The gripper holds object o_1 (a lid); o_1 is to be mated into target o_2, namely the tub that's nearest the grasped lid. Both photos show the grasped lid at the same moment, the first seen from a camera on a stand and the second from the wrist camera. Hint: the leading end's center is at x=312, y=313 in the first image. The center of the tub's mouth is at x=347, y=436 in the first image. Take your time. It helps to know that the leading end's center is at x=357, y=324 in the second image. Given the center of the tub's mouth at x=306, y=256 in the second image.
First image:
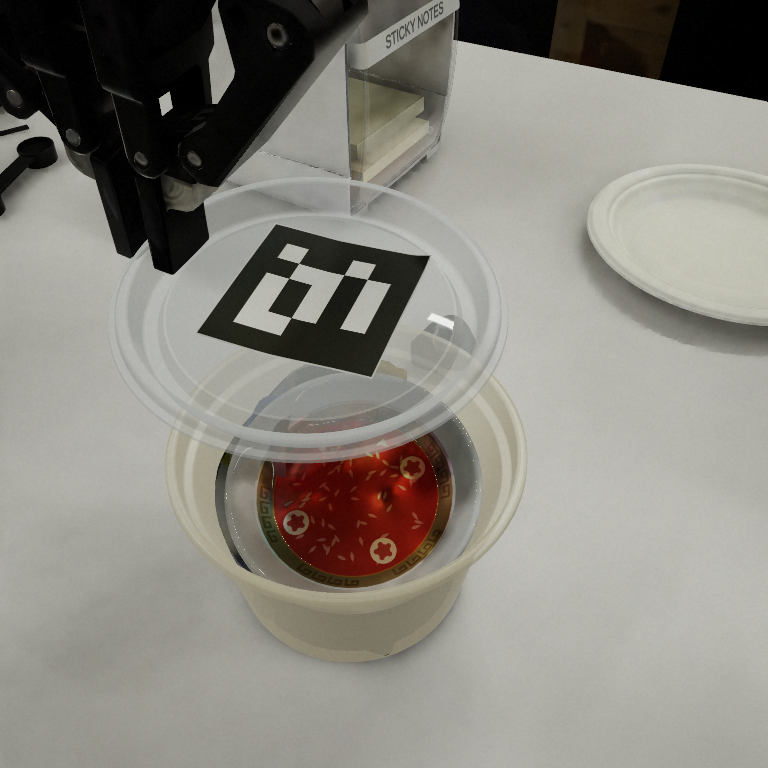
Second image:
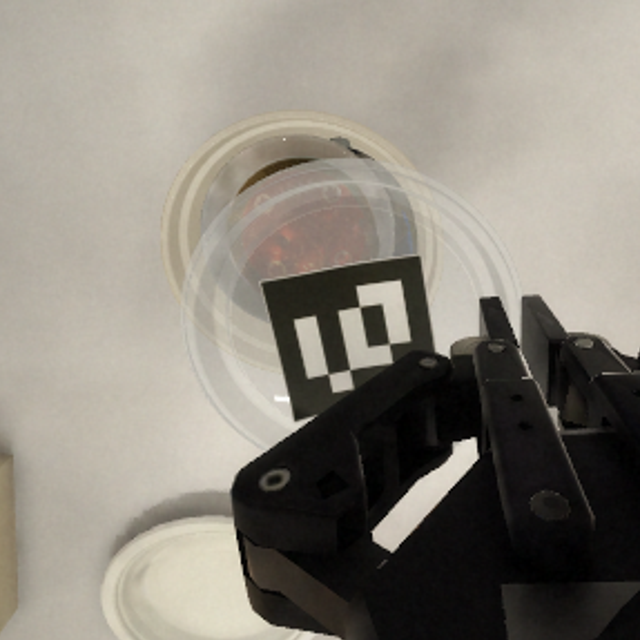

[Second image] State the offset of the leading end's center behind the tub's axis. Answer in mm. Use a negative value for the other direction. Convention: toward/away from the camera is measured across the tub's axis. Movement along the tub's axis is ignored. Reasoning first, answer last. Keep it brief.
The second image: leading end at x=357, y=324, tub at x=306, y=256
The first image: leading end at x=312, y=313, tub at x=347, y=436
Let g be the gap along the axis, d the offset away from the second image's camera, and s the offset to the right in the second image
s ≈ 25.6 mm
In the second image it looks 15.2 mm out along the axis: 0.34 g + 0.92 d - 0.17 s = 15.2
In the first image it looks 39.0 mm out along the axis: 0.64 g + 0.51 d + 0.58 s = 39.0
Solving: g = 29.5 mm, d = 10.4 mm
Answer: +10.4
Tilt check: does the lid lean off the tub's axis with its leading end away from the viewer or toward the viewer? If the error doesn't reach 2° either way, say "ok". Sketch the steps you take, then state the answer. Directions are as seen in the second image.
If it were straight, the lid would be seen about 26° from end-on
It's seen about 25° from end-on
Its tail end leans 26 - 25 = 1° toward the viewer, so its leading end points away from the viewer
Answer: ok
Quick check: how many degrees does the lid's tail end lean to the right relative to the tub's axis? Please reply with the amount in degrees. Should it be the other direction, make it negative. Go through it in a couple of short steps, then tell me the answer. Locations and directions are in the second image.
Leading end at x=357, y=324
10 mm back along its center line: x=354, y=336
If it were straight, that would be at x=356, y=337
The difference has a component of 1.9 px to the left
At about 2.89 px/mm, that's 1.9 / 2.89 = 0.7 mm
Its tail end leans asin(0.7 / 10) = 4° that way, so its leading end points to the right
Answer: -4
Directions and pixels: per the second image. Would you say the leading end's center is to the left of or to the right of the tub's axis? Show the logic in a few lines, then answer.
Leading end at x=357, y=324, tub at x=306, y=256
Gap along the axis ≈ 29.8 mm
Pushed straight in, it lands at x=360, y=293
Its miss has a component of 62.0 px to the right
Scale that way ≈ 2.42 px/mm
Offset = 62.0 / 2.42 = 25.6 mm
Answer: Right
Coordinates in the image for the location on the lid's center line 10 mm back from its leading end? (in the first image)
x=311, y=290
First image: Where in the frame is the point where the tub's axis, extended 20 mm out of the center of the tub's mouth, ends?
x=345, y=393
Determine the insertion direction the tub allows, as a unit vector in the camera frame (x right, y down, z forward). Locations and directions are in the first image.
[-0.01, 0.69, 0.73]
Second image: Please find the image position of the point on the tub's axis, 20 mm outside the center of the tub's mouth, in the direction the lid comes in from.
x=298, y=273
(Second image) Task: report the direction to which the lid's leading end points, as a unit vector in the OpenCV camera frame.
[-0.03, -0.27, 0.96]
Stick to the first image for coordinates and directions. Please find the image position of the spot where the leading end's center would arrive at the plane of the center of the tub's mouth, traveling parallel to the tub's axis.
x=317, y=379
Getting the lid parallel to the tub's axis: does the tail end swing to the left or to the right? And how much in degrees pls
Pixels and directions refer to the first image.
1° left
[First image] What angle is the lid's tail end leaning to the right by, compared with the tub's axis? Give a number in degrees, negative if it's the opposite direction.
+1
